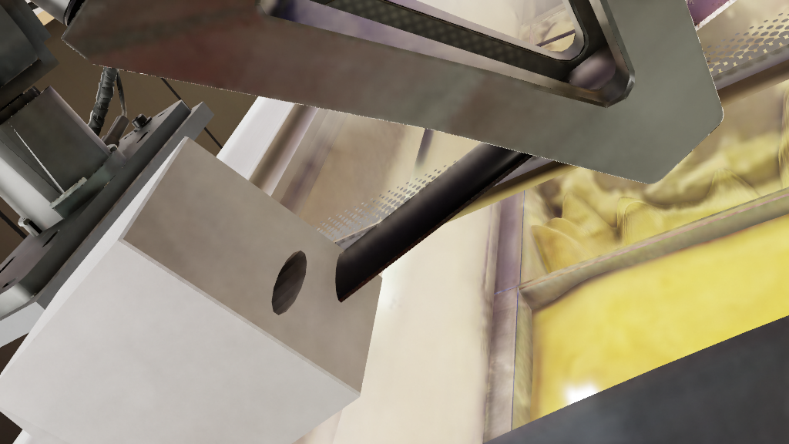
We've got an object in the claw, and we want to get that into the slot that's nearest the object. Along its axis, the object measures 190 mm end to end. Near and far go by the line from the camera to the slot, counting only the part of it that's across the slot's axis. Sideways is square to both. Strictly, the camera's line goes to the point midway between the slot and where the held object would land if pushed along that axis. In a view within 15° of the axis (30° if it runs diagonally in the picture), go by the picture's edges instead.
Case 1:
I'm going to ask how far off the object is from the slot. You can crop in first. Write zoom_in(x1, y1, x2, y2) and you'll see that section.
zoom_in(230, 84, 590, 444)
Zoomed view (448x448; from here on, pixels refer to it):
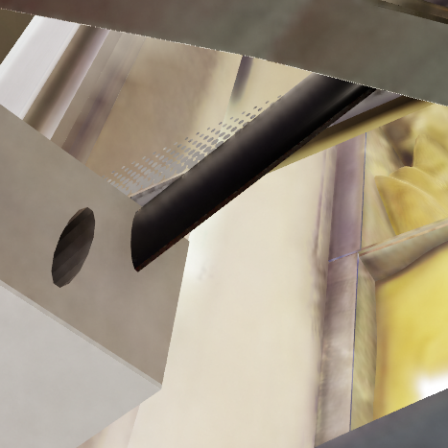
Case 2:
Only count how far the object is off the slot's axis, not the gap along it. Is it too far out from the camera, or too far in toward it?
Too far in toward the camera, 8.3 mm.
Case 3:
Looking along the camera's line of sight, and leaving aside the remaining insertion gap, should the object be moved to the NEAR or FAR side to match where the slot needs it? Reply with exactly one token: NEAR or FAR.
FAR
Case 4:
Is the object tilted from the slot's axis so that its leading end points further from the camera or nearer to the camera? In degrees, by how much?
nearer, 16°
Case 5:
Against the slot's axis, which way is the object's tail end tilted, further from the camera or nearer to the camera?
further
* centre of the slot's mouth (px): [74, 245]
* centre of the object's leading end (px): [138, 238]
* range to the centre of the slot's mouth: 14.5 cm
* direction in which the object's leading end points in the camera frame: [-0.76, 0.59, 0.27]
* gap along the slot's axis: 16.6 mm
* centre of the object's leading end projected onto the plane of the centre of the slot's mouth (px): [69, 296]
